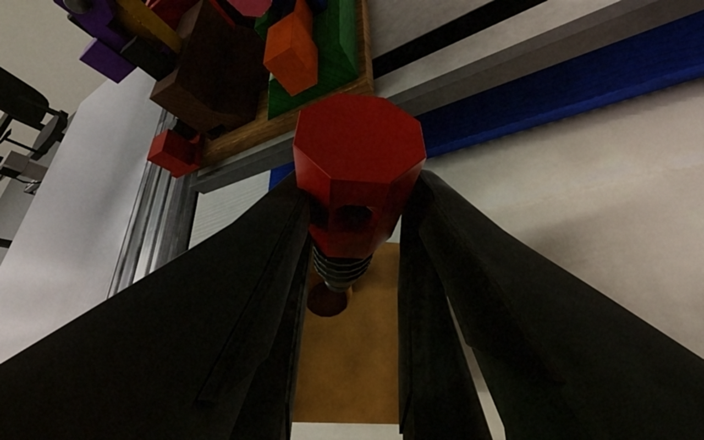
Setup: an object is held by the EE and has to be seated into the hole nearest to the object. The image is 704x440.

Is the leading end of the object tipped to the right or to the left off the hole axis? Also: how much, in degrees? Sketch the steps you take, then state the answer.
Leading end at [338, 279]
50 mm back along its center line: [348, 213]
If it were straight, that would be at [345, 237]
The difference has a component of 2.6 px to the right
At about 3.78 px/mm, that's 2.6 / 3.78 = 0.7 mm
Its back end leans asin(0.7 / 50) = 1° that way, so its leading end points to the left
So: Left, 1 degree
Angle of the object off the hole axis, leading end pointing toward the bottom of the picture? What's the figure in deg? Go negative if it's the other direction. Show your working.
Leading end at [338, 279]
50 mm back along its center line: [348, 213]
If it were straight, that would be at [345, 237]
The difference has a component of 25.3 px toward the top of the picture
At about 3.47 px/mm, that's 25.3 / 3.47 = 7.3 mm
Its back end leans asin(7.3 / 50) = 8° that way, so its leading end points toward the bottom of the picture
So: 8
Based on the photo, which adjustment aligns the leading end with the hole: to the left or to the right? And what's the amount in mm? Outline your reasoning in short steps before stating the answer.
Leading end at [338, 279], hole at [327, 290]
Gap along the axis ≈ 1.4 mm
Pushed straight in, it lands at [338, 280]
Its miss has a component of 10.7 px to the right
Scale that way ≈ 2.35 px/mm
Offset = 10.7 / 2.35 = 4.6 mm
So: Left, 4.6 mm
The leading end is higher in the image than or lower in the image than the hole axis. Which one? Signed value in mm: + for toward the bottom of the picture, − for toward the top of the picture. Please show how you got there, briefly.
Leading end at [338, 279], hole at [327, 290]
Gap along the axis ≈ 1.4 mm
Pushed straight in, it lands at [338, 280]
Its miss has a component of 10.8 px toward the top of the picture
Scale that way ≈ 2.37 px/mm
Offset = 10.8 / 2.37 = 4.6 mm
So: -4.6
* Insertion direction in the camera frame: [-0.08, 0.42, 0.91]
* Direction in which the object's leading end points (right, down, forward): [-0.10, 0.54, 0.83]
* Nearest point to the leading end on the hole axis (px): [327, 290]
